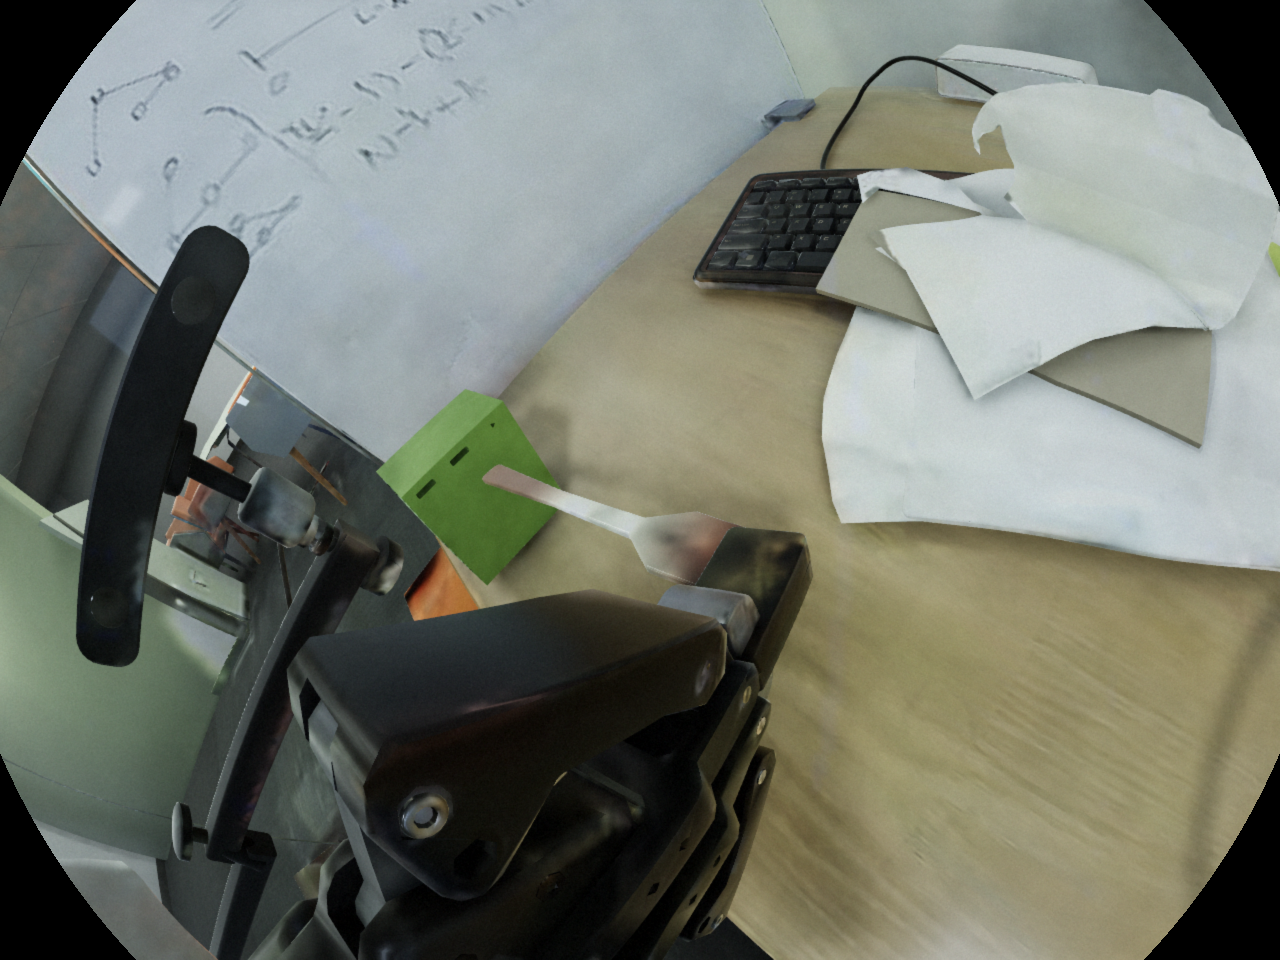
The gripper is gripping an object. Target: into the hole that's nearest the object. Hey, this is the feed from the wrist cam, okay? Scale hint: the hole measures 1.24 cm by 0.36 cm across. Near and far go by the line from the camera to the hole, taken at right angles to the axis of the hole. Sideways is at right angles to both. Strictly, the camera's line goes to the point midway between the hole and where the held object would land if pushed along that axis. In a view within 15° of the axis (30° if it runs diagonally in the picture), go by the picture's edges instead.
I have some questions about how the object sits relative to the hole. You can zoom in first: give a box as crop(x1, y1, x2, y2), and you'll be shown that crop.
crop(450, 420, 560, 530)
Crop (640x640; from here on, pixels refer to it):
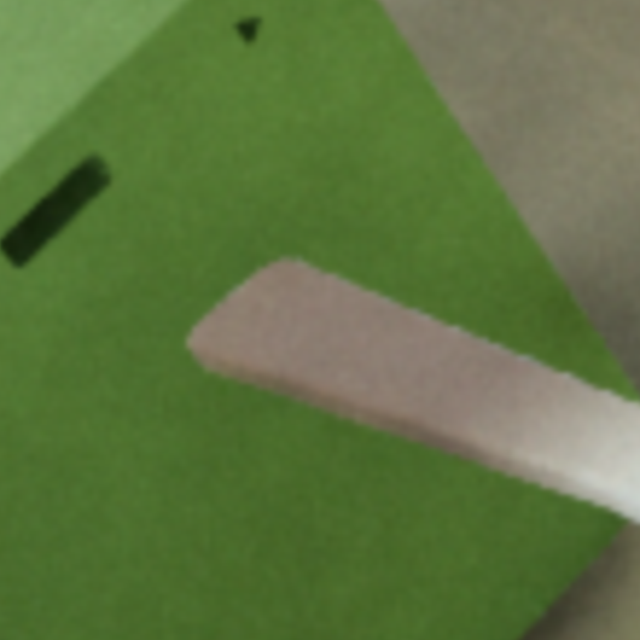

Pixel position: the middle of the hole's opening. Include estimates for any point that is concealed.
(56, 210)

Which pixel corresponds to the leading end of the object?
(235, 308)

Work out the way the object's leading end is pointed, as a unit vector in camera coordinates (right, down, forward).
[-0.68, -0.18, 0.71]

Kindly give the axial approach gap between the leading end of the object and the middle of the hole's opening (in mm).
28.7

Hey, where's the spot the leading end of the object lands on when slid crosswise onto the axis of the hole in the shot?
(202, 297)

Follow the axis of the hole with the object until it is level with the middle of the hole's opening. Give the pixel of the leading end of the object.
(86, 221)

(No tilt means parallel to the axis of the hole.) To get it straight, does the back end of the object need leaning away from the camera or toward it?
Away from the camera

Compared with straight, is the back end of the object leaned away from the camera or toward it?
Toward the camera

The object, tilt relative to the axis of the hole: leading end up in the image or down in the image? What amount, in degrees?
4 deg down

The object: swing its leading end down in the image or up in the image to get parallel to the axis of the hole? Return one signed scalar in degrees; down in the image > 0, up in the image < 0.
-4

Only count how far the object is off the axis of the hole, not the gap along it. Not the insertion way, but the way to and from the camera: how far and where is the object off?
3.3 mm too far from the camera
